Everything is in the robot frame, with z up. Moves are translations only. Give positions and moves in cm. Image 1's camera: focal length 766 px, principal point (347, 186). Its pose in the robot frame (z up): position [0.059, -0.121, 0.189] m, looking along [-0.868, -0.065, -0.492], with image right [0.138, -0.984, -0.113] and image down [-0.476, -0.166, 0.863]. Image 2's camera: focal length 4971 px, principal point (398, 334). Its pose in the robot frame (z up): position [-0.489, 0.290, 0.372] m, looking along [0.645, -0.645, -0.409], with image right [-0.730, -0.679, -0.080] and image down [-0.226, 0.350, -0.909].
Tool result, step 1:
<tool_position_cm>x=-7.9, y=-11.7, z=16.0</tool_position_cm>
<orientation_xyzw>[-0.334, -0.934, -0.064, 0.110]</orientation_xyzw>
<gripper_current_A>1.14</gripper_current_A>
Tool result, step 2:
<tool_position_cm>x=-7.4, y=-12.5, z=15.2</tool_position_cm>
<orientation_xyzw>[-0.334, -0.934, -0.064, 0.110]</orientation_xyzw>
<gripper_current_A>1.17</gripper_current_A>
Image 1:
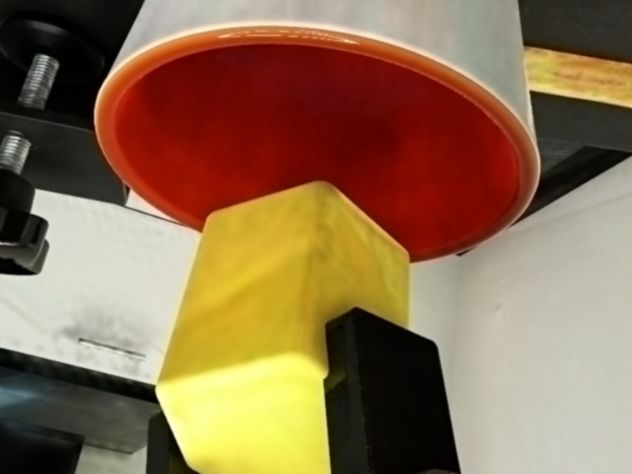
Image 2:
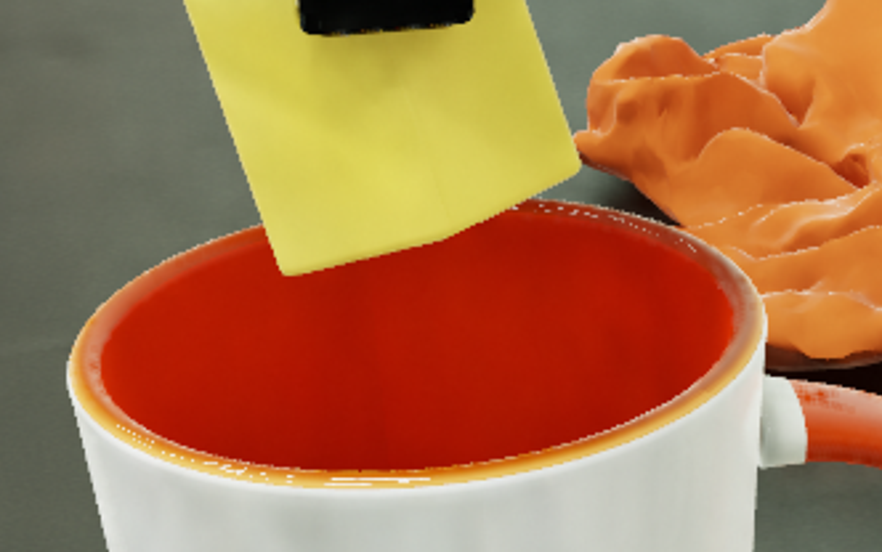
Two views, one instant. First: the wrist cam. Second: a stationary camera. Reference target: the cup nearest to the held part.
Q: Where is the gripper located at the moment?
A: x=-7.4, y=-12.5, z=15.2

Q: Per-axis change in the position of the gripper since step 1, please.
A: x=0.5, y=-0.8, z=-0.8

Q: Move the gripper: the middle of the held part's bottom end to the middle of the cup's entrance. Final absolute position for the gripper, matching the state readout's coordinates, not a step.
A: x=-7.0, y=-12.4, z=13.6
